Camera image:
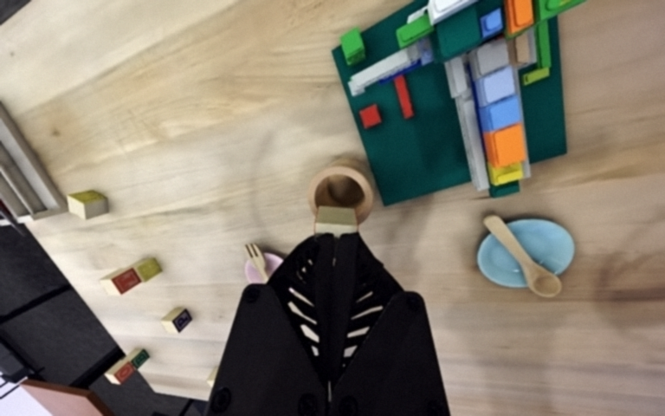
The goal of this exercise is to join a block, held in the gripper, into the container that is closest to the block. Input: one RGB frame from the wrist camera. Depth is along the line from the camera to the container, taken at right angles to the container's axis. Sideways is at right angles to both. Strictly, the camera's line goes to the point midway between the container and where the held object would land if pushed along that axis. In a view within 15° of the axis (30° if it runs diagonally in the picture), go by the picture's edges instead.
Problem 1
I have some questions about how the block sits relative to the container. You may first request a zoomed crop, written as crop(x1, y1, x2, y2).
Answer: crop(240, 130, 390, 280)
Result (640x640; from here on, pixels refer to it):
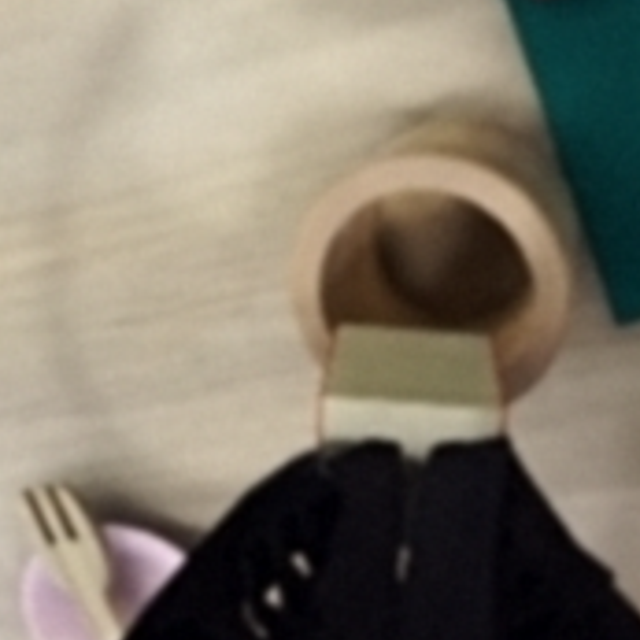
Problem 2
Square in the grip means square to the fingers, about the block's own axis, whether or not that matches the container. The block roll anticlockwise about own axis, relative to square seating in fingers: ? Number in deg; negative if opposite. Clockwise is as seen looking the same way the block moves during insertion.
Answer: -2
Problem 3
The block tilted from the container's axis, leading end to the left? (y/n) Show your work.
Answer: Leading end at (408, 396)
20 mm back along its center line: (407, 451)
If it were straight, that would be at (386, 444)
The difference has a component of 22.2 px to the right
At about 5.73 px/mm, that's 22.2 / 5.73 = 3.9 mm
Its tail end leans asin(3.9 / 20) = 11° that way, so its leading end points to the left
So: yes
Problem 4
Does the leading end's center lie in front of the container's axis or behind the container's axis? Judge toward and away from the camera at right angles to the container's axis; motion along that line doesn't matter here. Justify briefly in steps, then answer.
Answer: Leading end at (408, 396), container at (424, 298)
Gap along the axis ≈ 12.2 mm
Pushed straight in, it lands at (420, 371)
Its miss has a component of 66.5 px away from the viewer
Scale that way ≈ 4.45 px/mm
Offset = 66.5 / 4.45 = 14.9 mm
So: behind
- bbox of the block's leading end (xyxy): [329, 322, 494, 463]
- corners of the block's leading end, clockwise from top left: (335, 322), (494, 335), (476, 463), (329, 452)
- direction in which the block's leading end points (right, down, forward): [0.03, -0.42, 0.91]
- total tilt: 11 degrees
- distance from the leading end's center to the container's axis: 16.2 mm
